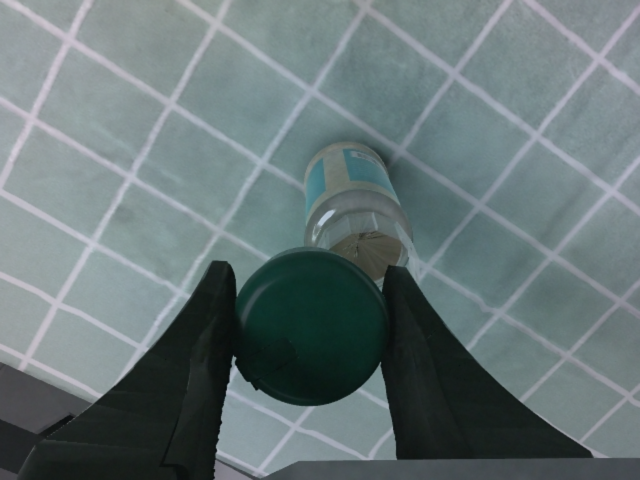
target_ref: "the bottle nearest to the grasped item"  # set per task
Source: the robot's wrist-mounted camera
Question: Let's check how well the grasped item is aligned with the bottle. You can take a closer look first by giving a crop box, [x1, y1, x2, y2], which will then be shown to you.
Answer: [150, 130, 500, 480]
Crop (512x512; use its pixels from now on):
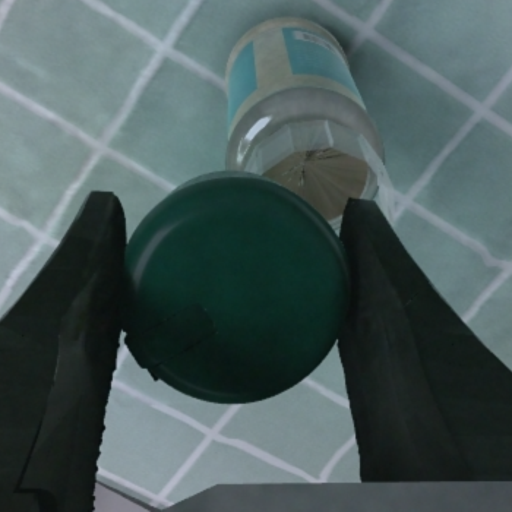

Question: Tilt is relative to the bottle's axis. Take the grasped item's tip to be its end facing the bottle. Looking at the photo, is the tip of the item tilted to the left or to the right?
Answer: To the left.

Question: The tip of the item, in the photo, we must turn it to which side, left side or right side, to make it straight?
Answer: right

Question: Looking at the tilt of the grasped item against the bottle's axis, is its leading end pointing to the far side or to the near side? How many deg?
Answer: far side, 14°

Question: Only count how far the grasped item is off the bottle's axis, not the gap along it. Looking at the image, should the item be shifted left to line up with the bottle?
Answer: No

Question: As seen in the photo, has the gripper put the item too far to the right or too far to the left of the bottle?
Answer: It has put it too far to the left.
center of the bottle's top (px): (318,213)
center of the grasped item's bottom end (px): (230,259)
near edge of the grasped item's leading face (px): (219,170)
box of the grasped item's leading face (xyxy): [140, 170, 321, 346]
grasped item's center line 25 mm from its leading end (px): (230,303)
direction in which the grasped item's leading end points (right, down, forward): [-0.02, -0.15, 0.99]
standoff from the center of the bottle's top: 16.3 mm
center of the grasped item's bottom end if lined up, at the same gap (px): (327,253)
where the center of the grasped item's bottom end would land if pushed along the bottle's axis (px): (230,219)
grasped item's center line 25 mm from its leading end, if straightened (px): (230,340)
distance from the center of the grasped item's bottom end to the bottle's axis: 17.6 mm
